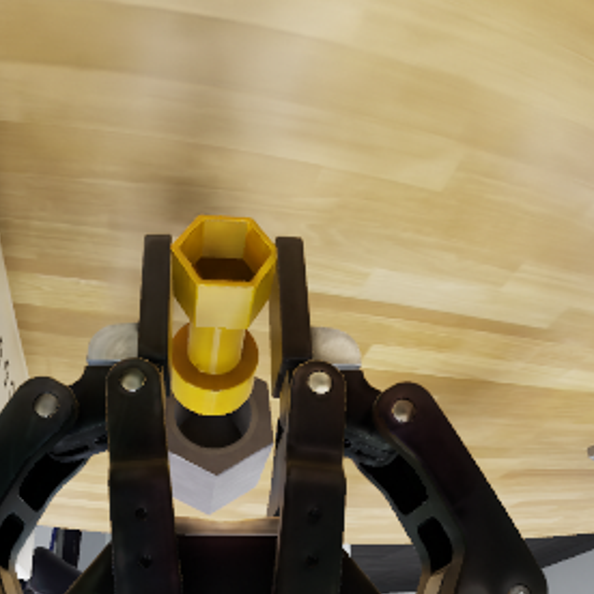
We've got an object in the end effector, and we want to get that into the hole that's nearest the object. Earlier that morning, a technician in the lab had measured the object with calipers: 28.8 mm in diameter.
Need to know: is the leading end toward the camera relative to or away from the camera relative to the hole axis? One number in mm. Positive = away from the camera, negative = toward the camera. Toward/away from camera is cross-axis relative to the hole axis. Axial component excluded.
-0.5

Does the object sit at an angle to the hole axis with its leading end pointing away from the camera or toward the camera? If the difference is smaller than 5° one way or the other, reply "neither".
neither
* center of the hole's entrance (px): [213, 412]
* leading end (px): [211, 378]
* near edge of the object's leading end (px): [206, 416]
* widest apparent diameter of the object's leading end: 84 px
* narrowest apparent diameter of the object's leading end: 72 px
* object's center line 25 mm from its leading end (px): [216, 338]
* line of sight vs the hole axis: 25.4°
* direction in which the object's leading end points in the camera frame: [-0.04, 0.56, 0.83]
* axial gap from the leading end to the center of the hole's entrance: 27.7 mm
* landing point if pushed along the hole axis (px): [207, 413]
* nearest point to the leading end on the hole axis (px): [217, 378]
